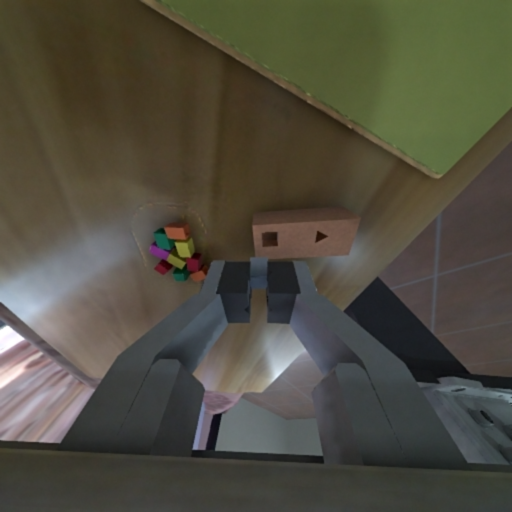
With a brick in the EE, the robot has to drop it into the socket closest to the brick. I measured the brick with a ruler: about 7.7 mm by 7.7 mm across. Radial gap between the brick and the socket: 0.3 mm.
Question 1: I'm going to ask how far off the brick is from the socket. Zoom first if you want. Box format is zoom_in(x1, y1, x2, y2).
zoom_in(210, 220, 310, 320)
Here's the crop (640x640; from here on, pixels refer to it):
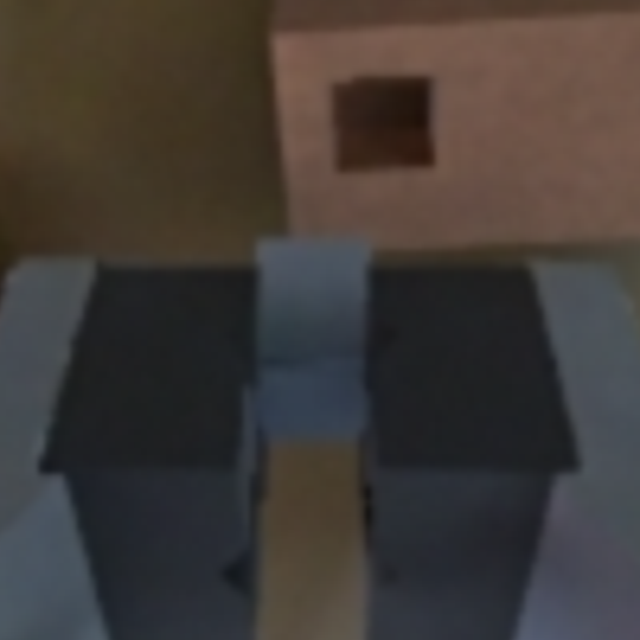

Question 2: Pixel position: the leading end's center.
[314, 280]

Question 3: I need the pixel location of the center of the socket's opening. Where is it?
[383, 125]

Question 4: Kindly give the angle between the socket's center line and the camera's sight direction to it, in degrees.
28

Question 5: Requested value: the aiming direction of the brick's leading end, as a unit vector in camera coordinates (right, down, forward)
[0.03, -0.63, 0.77]

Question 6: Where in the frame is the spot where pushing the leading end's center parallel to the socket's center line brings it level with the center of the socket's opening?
[316, 172]

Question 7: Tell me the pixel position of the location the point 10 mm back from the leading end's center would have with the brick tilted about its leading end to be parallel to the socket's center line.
[312, 378]

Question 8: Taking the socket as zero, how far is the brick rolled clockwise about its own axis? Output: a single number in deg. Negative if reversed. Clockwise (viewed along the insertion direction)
3

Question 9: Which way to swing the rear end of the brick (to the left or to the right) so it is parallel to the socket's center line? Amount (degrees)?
0 degrees

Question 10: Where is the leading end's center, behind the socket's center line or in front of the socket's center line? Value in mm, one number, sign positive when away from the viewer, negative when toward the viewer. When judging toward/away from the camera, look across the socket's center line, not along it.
4.1

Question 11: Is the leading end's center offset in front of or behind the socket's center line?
Behind

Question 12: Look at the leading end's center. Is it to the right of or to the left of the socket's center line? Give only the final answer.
Left

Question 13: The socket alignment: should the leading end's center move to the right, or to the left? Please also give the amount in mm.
5.6 mm right

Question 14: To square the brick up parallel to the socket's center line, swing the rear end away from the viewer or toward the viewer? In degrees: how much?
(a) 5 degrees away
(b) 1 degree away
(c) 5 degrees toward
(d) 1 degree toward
c

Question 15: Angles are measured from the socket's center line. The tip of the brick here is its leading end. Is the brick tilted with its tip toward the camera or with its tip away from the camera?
It's tilted 5° with its tip toward the camera.

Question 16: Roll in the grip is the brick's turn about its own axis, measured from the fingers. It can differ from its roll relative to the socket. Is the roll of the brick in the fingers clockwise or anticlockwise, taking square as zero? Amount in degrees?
1 degree anticlockwise
